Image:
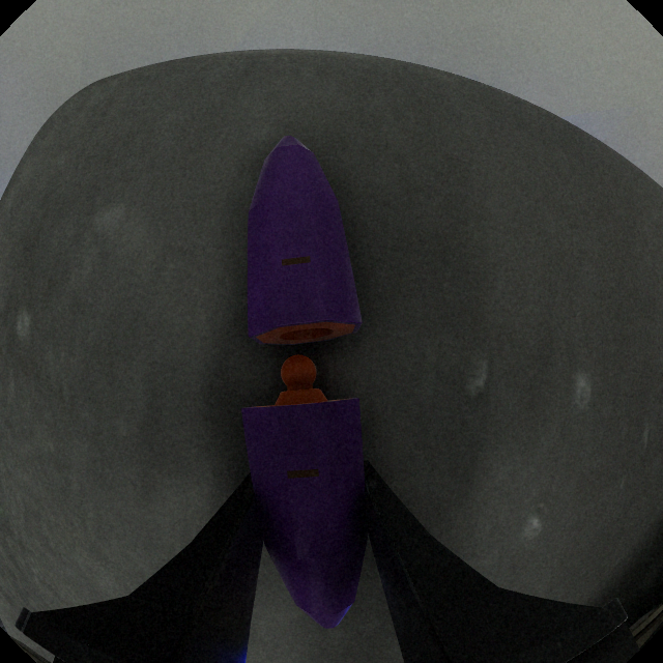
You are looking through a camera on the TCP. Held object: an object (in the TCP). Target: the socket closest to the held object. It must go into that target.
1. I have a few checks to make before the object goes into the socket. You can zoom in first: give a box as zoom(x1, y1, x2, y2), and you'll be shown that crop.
zoom(190, 300, 400, 510)
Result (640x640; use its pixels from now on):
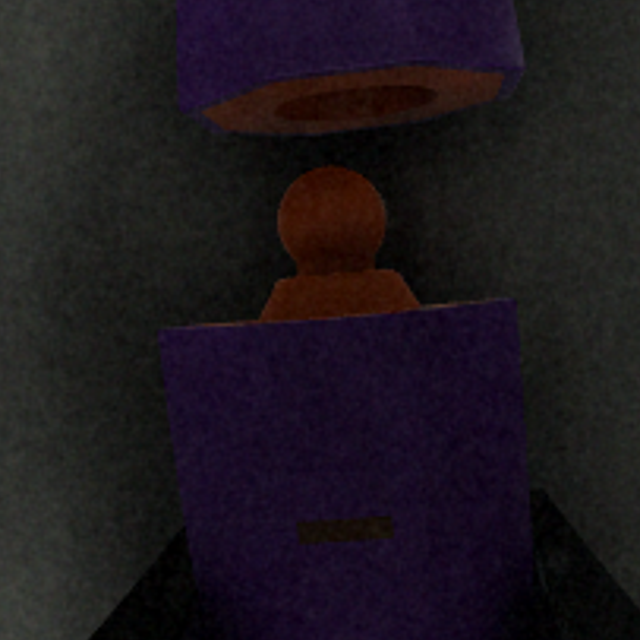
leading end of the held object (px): (327, 167)
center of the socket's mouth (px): (355, 103)
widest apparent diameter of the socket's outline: 160 px
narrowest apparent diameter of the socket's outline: 28 px
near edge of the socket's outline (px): (355, 88)
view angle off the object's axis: 82°
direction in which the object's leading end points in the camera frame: [-0.10, -0.97, 0.21]
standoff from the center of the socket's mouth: 6 mm
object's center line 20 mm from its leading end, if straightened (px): (350, 363)
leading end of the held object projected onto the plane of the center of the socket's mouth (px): (320, 107)
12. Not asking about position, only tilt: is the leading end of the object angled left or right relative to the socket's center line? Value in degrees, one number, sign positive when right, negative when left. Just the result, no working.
1
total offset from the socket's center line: 4 mm
